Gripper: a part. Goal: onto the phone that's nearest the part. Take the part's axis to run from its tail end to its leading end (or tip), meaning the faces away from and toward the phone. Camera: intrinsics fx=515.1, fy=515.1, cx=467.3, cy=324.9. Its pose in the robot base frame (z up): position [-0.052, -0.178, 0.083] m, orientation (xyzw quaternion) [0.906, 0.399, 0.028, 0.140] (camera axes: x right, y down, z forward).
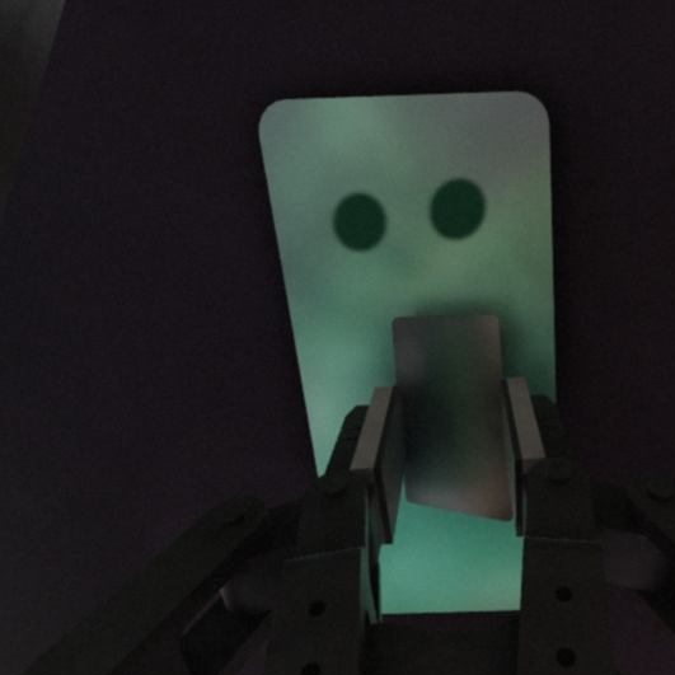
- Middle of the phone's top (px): (427, 389)
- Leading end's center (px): (453, 415)
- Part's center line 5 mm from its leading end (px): (453, 419)
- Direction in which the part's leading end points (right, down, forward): [0.01, -0.05, 1.00]
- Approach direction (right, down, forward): [0.06, -0.28, 0.96]
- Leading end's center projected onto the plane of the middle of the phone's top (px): (458, 394)
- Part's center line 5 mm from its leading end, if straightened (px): (452, 423)
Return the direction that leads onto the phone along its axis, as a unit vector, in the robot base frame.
[0.00, 0.00, -1.00]
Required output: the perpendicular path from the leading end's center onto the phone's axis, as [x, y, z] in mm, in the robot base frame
[-7.6, -6.1, 0.0]
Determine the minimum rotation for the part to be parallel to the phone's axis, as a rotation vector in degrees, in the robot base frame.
[11, 8, 0]
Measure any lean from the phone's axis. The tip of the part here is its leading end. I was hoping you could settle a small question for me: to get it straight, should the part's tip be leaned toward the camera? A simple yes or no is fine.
Yes
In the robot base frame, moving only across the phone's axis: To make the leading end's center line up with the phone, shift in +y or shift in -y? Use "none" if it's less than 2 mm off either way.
-y
